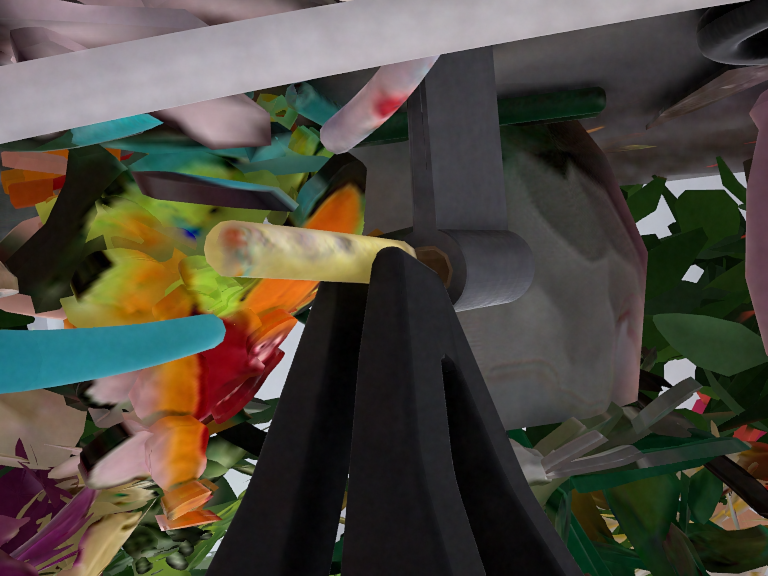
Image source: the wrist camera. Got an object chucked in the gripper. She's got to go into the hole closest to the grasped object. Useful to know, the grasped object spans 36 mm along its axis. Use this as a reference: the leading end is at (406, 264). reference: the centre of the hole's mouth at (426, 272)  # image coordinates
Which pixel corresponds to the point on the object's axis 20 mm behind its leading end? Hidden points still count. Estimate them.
(313, 256)
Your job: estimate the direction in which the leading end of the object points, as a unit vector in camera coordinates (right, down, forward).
[0.60, 0.03, 0.80]
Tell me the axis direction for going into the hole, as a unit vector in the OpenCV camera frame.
[0.49, -0.05, 0.87]
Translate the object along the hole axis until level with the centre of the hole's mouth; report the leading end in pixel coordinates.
(444, 261)
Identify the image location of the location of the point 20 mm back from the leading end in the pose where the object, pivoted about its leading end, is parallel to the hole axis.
(330, 268)
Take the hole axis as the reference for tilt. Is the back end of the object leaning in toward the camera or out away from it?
away
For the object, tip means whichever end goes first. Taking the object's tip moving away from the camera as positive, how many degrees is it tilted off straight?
-7.5°
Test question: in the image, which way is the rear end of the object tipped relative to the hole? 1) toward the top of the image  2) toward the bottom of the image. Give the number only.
1
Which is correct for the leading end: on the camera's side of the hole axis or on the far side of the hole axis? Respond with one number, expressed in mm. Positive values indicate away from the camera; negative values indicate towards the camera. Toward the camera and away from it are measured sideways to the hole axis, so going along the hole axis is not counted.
-3.2
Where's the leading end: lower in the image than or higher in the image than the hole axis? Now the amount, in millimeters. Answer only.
1.4 mm higher
